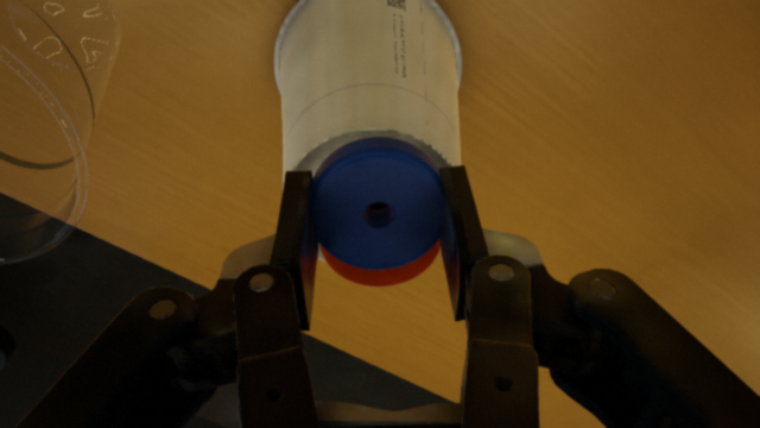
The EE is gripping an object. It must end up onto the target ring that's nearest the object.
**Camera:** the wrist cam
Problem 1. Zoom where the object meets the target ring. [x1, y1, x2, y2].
[110, 8, 530, 428]
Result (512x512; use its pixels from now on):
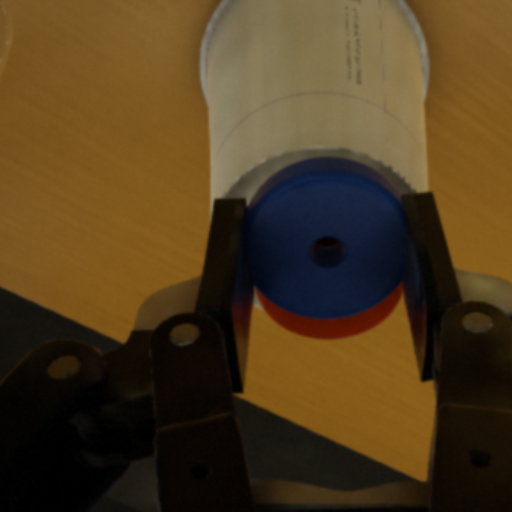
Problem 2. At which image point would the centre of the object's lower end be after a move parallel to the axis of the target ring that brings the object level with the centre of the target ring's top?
x=326, y=219
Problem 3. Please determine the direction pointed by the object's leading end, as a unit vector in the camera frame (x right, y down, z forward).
[-0.03, -0.53, 0.85]
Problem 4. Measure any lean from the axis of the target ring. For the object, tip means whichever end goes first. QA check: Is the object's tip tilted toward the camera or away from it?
The tip is tilted 6° away from the camera.
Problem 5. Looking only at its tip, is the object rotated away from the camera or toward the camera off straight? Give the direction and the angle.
Away from the camera, 6°
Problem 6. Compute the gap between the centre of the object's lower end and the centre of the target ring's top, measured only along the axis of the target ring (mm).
4.2 mm
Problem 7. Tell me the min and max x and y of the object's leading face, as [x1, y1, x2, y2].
[244, 154, 408, 296]
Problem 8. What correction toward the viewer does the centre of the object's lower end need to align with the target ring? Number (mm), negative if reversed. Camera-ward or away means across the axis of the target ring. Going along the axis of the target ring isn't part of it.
-21.5
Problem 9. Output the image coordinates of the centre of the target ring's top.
x=330, y=289
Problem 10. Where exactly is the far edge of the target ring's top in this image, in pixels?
x=332, y=342
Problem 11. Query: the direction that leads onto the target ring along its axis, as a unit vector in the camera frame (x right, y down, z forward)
[-0.03, -0.61, 0.79]
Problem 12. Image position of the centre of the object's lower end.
x=326, y=229
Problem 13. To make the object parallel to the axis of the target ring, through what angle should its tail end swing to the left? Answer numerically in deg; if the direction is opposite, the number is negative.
0
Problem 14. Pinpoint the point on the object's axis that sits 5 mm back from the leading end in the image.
x=327, y=241
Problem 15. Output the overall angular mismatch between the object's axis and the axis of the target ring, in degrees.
6°
